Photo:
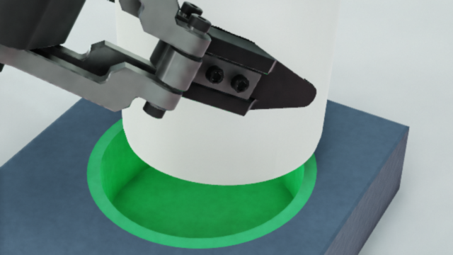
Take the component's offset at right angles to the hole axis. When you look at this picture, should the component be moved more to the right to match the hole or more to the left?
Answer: left
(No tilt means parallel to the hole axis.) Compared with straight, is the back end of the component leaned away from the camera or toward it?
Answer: Away from the camera
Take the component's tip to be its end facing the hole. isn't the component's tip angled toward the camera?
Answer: yes
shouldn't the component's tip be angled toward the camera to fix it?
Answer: no
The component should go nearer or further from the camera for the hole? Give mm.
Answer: Nearer, 7 mm.
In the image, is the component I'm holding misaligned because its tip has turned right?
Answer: No
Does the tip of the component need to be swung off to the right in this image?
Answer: Yes.
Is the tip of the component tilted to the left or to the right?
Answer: The tip is tilted to the left.
